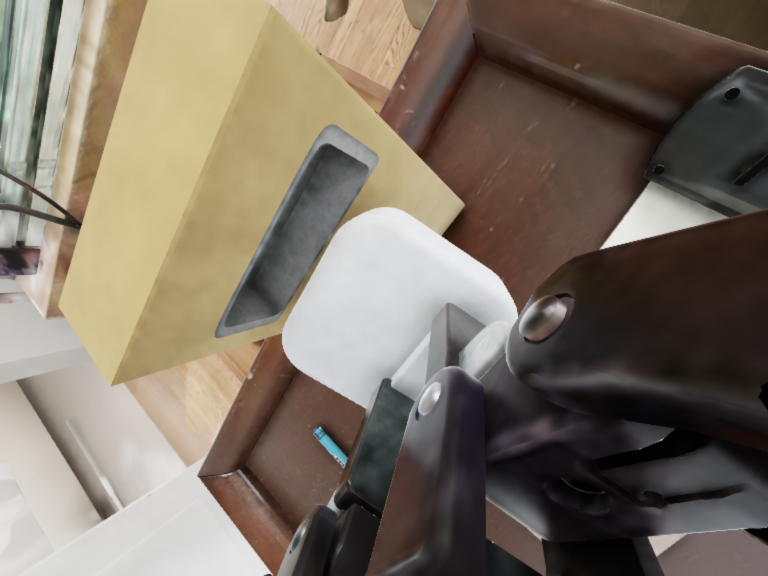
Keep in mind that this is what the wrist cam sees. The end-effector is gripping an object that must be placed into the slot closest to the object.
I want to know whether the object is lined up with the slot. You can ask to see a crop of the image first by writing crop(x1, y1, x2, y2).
crop(100, 40, 500, 440)
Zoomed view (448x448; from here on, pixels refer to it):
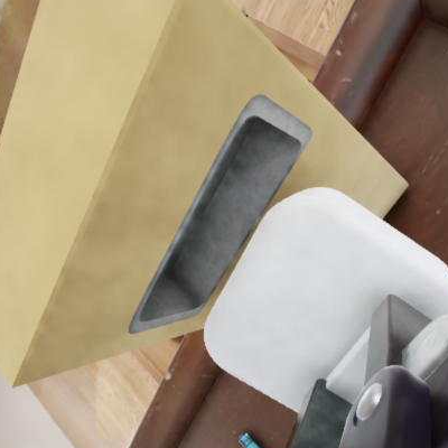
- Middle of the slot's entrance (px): (218, 233)
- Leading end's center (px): (245, 260)
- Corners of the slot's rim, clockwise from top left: (248, 109), (304, 143), (199, 308), (130, 325)
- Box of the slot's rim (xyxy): [130, 109, 304, 325]
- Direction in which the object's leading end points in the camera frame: [-0.83, -0.56, -0.05]
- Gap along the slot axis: 10 mm

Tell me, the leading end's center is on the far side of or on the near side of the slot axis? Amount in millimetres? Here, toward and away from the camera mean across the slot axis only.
4 mm to the far side

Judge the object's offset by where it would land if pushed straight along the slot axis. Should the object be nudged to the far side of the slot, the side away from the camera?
No

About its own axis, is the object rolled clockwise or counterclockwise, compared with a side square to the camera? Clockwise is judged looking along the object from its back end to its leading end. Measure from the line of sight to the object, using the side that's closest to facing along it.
Counterclockwise

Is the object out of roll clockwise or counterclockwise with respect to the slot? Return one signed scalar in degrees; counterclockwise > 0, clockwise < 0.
2.5

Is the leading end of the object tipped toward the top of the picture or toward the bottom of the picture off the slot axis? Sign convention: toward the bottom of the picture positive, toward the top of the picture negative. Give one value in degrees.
10.7

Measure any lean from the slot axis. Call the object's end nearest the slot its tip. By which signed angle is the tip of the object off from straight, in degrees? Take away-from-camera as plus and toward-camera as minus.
-16.5°
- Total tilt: 19.5 deg
